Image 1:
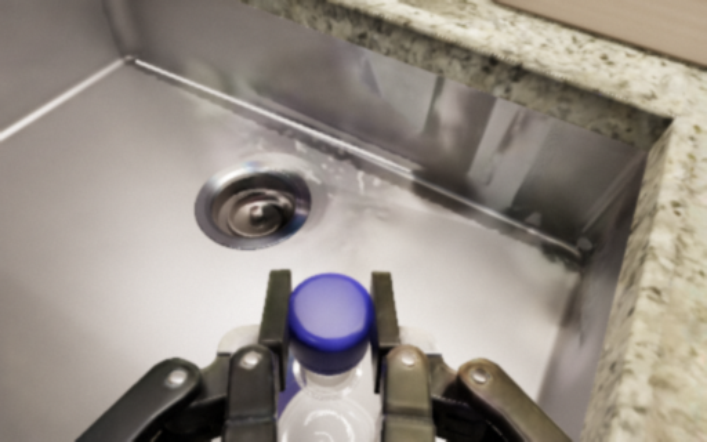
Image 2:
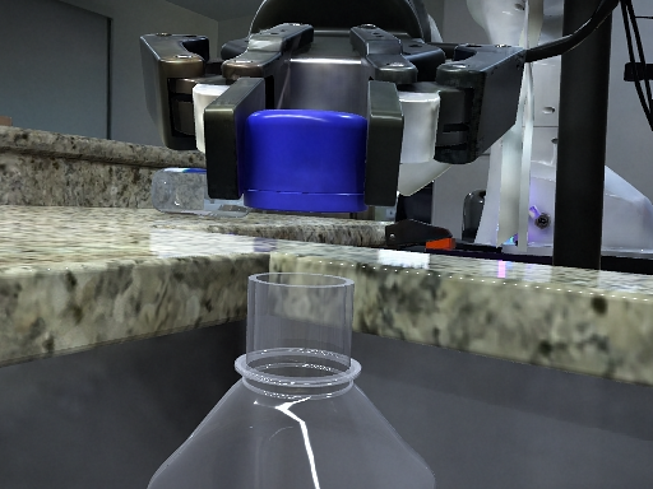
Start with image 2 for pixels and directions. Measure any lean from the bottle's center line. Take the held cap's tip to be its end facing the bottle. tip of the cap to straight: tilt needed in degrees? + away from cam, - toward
-3°
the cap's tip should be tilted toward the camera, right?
yes
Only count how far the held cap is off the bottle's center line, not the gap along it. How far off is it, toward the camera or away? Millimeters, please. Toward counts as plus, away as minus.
-3.0 mm
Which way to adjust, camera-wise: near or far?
Near.
